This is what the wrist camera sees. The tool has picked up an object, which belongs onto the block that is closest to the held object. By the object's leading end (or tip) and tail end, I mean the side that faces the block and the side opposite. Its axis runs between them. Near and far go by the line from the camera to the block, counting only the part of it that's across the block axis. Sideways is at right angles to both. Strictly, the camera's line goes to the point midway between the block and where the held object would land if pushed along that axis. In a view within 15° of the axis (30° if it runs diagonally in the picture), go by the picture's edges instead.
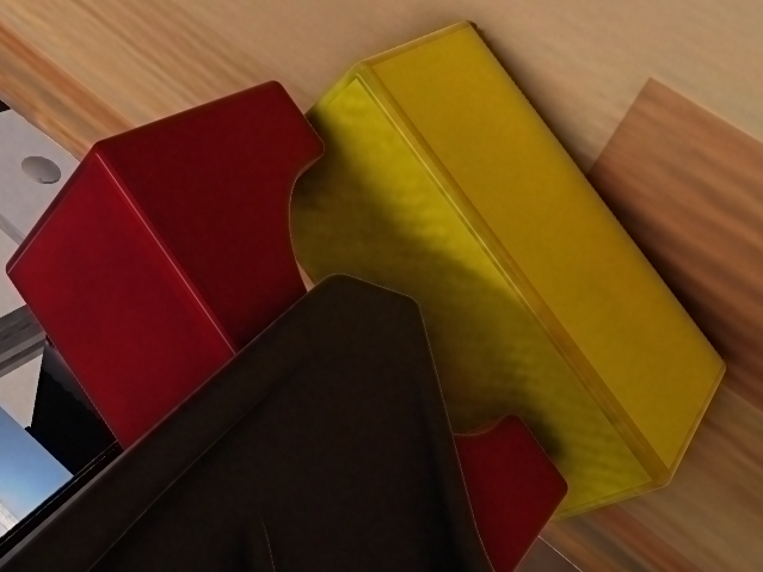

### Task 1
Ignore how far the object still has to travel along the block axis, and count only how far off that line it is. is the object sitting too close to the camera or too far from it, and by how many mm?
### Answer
too far from the camera, 9 mm

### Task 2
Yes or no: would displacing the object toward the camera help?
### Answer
Yes

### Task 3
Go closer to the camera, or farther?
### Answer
Closer.

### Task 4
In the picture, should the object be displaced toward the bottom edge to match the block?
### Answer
Yes

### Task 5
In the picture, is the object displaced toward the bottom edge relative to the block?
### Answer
No
